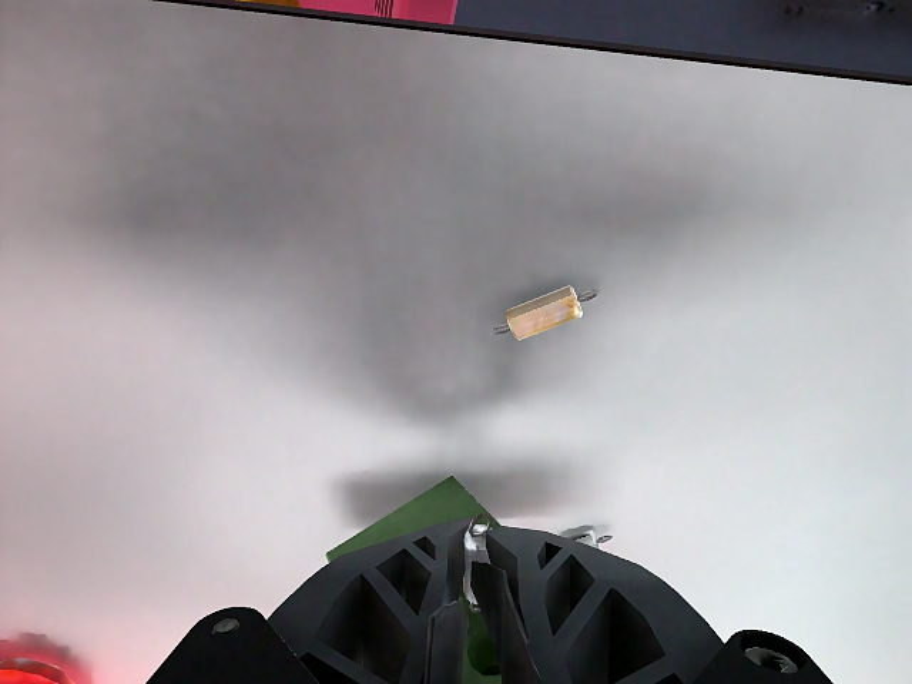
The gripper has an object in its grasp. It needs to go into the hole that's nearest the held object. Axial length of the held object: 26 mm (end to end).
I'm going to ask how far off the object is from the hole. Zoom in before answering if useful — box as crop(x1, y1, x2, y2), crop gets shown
crop(350, 444, 590, 684)
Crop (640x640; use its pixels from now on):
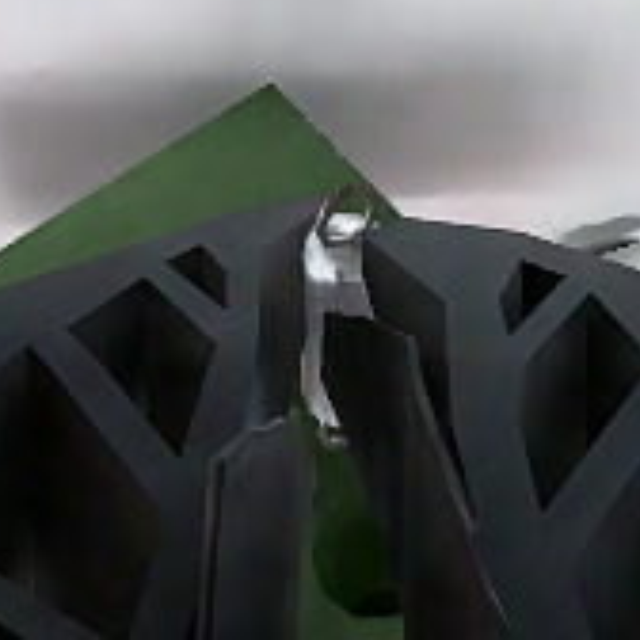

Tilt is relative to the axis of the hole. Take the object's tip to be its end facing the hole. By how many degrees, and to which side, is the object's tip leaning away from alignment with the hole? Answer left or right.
8 degrees, left

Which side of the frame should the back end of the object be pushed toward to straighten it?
Left

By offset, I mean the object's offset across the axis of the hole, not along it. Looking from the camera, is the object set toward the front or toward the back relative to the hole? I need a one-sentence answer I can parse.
It is set toward the back.

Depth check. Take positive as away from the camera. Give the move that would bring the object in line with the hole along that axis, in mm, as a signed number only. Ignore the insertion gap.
-7.7

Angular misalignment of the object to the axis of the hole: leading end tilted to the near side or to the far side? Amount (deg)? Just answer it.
Near side, 11 deg

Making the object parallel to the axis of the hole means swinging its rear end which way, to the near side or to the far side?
Near side

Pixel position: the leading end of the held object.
(348, 446)

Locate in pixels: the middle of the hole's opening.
(372, 553)

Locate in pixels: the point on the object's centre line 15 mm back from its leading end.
(348, 303)

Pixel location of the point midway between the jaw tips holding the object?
(347, 308)

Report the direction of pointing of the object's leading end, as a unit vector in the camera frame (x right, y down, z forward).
[0.02, 0.93, 0.36]

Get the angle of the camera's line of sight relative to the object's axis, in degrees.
42 deg

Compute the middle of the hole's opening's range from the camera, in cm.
13.0 cm

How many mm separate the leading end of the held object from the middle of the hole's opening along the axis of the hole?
2.3 mm

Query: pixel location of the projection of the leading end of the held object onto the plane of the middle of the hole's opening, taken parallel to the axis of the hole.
(351, 461)
